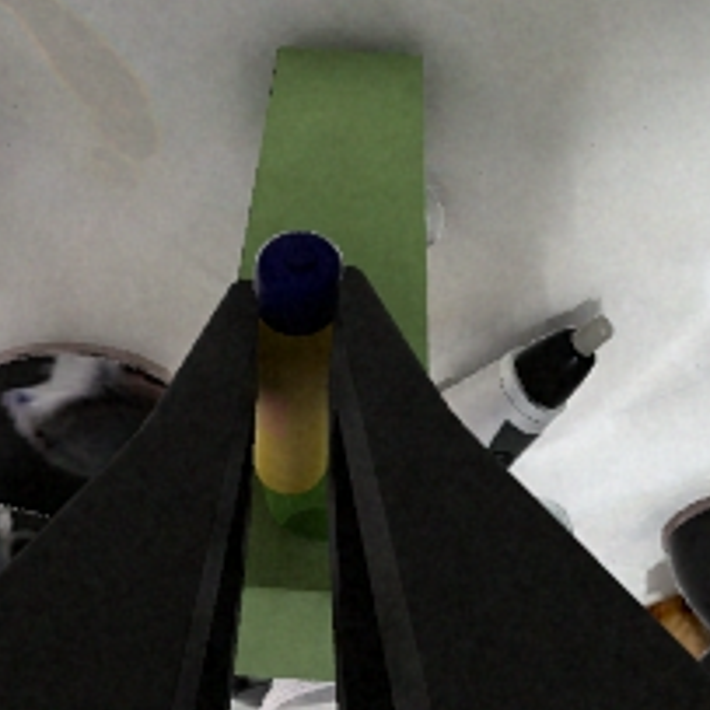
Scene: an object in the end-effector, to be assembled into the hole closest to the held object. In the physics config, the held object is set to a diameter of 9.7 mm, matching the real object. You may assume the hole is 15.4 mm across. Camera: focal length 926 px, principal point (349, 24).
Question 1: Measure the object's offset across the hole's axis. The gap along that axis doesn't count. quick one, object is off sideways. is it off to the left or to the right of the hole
to the left
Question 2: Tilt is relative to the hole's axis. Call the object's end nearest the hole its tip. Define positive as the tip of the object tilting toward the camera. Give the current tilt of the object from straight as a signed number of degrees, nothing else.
3
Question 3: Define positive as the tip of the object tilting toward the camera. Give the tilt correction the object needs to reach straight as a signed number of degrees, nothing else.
-3
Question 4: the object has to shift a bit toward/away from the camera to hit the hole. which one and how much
toward, 1 mm
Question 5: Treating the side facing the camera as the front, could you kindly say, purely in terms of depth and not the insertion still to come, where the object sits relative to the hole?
Behind it
